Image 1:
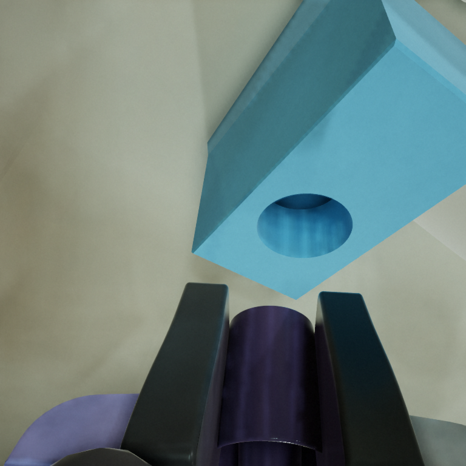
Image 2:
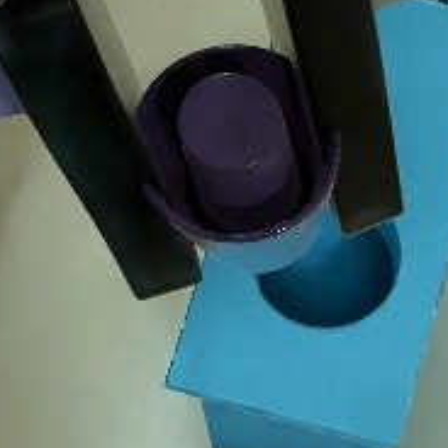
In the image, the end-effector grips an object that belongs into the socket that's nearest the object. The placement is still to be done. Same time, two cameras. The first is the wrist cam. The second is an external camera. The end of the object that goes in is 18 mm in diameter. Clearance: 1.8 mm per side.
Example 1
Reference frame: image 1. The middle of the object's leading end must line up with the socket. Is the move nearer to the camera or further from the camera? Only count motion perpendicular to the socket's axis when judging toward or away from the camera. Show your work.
Leading end at (270, 328), socket at (304, 228)
Gap along the axis ≈ 27.7 mm
Pushed straight in, it lands at (272, 220)
Its miss has a component of 8.9 px nearer to the camera
Scale that way ≈ 3.02 px/mm
Offset = 8.9 / 3.02 = 2.9 mm
So: Further
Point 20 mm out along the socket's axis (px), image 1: (307, 302)
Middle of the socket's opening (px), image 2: (325, 253)
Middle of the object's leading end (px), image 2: (256, 207)
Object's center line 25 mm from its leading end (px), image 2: (233, 133)
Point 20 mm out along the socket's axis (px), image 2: (324, 222)
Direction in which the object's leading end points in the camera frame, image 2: [-0.10, 0.14, 0.98]
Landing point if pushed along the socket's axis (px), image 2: (271, 253)
